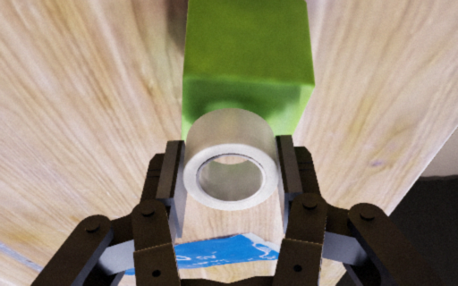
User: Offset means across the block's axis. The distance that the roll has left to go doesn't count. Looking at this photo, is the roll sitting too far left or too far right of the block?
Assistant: It's sitting too far left.

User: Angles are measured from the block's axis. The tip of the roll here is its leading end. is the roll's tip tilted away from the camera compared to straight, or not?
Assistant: yes

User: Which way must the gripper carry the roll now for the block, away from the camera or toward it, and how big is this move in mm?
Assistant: Toward the camera, 3 mm.
